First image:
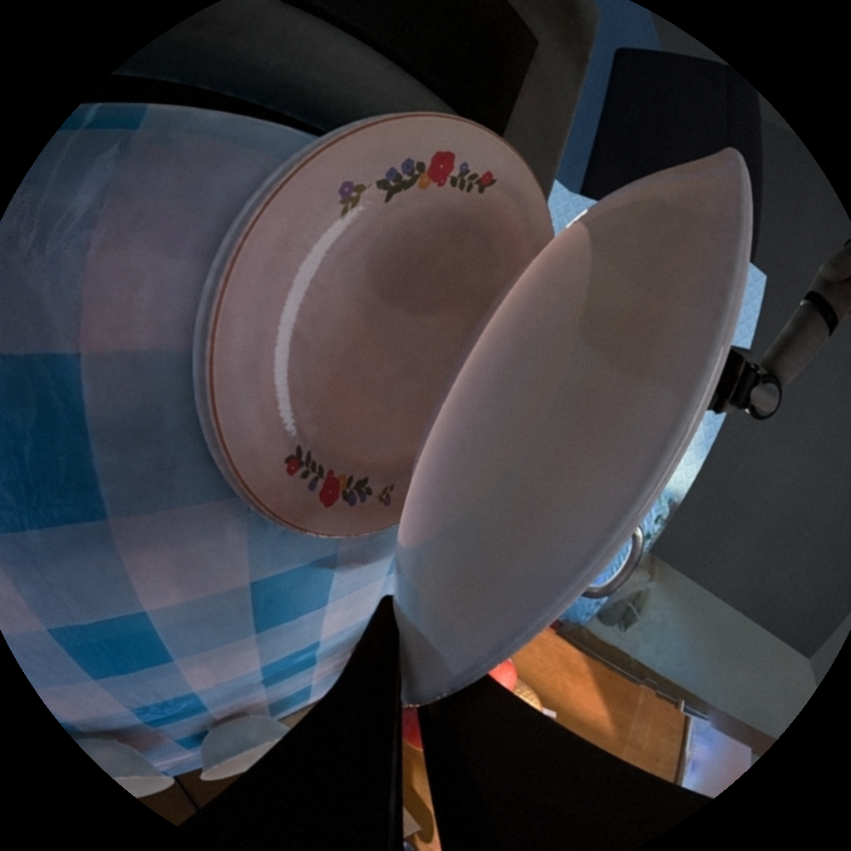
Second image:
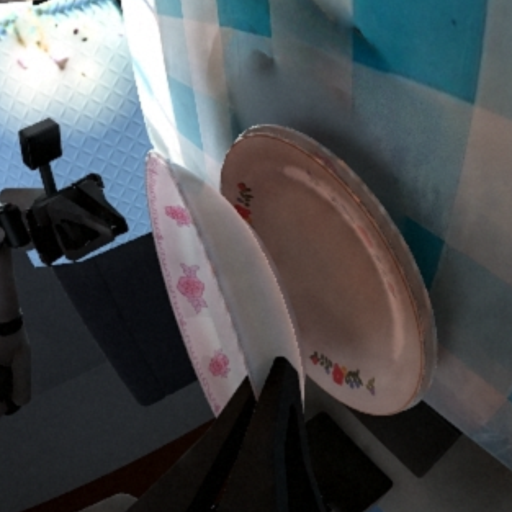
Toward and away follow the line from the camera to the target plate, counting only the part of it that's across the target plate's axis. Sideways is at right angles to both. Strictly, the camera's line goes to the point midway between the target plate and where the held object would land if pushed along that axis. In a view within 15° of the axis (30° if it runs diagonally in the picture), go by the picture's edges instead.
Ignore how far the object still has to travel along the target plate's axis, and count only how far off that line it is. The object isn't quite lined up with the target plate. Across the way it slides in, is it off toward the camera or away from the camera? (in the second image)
away

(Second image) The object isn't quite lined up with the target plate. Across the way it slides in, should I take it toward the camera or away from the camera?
toward

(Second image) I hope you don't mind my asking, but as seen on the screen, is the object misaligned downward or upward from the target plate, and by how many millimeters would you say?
Upward, 1 mm

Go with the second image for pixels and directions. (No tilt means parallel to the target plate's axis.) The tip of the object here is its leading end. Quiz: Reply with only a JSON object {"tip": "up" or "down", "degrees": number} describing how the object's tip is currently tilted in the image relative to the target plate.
{"tip": "down", "degrees": 9.5}

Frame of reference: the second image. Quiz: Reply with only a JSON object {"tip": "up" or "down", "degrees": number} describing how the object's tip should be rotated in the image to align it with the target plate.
{"tip": "up", "degrees": 9.5}
